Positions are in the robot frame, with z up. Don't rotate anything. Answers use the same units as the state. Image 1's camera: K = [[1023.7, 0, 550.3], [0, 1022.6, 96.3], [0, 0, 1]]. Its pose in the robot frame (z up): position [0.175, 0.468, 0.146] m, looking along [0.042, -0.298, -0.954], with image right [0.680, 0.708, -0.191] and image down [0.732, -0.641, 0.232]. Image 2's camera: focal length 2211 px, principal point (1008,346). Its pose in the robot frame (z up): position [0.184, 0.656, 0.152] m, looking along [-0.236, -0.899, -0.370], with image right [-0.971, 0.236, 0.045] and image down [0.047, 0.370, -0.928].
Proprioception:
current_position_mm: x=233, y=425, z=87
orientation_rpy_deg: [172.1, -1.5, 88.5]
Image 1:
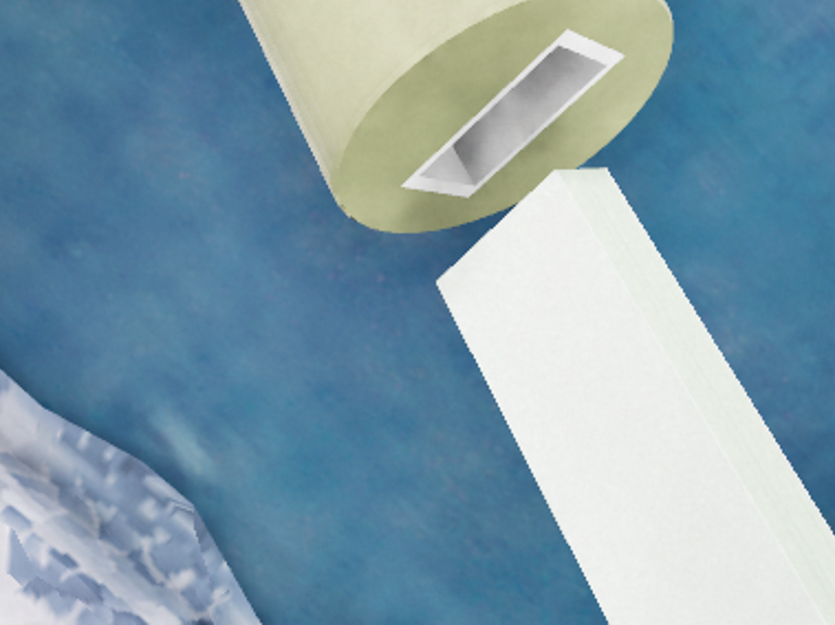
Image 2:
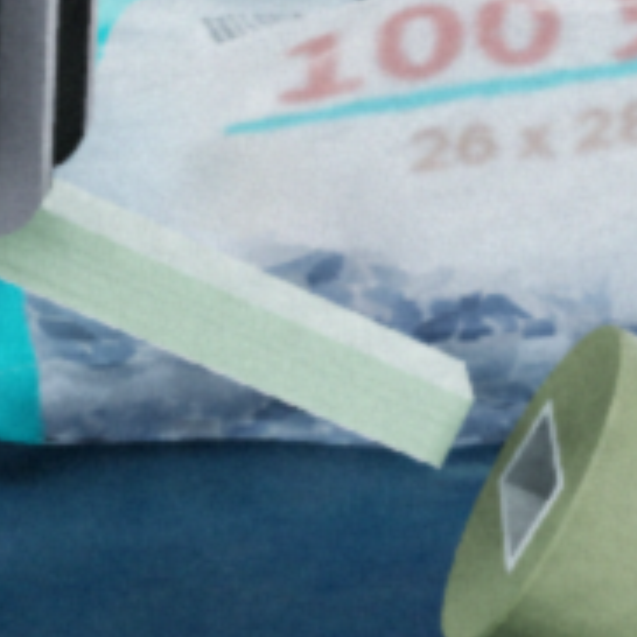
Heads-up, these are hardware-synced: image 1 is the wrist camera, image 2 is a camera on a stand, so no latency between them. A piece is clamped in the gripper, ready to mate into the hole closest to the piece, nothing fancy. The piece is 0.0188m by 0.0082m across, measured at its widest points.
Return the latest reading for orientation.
[172.1, -1.5, 88.5]

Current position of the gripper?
x=233, y=425, z=87
